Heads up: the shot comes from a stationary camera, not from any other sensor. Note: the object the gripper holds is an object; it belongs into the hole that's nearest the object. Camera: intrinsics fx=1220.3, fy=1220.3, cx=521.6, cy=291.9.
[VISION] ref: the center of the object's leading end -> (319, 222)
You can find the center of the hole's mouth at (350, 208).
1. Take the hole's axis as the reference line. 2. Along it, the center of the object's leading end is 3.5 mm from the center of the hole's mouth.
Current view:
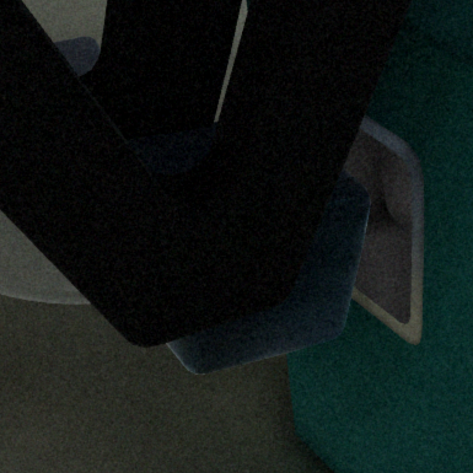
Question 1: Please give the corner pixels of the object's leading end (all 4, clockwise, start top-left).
(280, 103), (381, 189), (360, 342), (267, 250)
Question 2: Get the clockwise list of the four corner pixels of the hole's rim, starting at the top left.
(285, 78), (410, 162), (415, 338), (302, 245)
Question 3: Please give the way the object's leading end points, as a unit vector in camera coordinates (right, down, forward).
[0.76, -0.23, 0.61]
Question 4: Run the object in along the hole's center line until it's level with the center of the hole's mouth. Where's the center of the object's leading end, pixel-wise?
(349, 210)
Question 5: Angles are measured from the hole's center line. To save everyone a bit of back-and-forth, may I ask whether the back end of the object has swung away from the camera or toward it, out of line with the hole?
Toward
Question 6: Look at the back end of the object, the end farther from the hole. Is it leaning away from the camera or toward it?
Toward it
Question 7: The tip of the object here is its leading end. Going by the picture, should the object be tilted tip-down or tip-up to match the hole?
tip-up
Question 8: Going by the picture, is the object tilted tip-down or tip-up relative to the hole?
tip-down
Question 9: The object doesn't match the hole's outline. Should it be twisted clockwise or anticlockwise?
anticlockwise
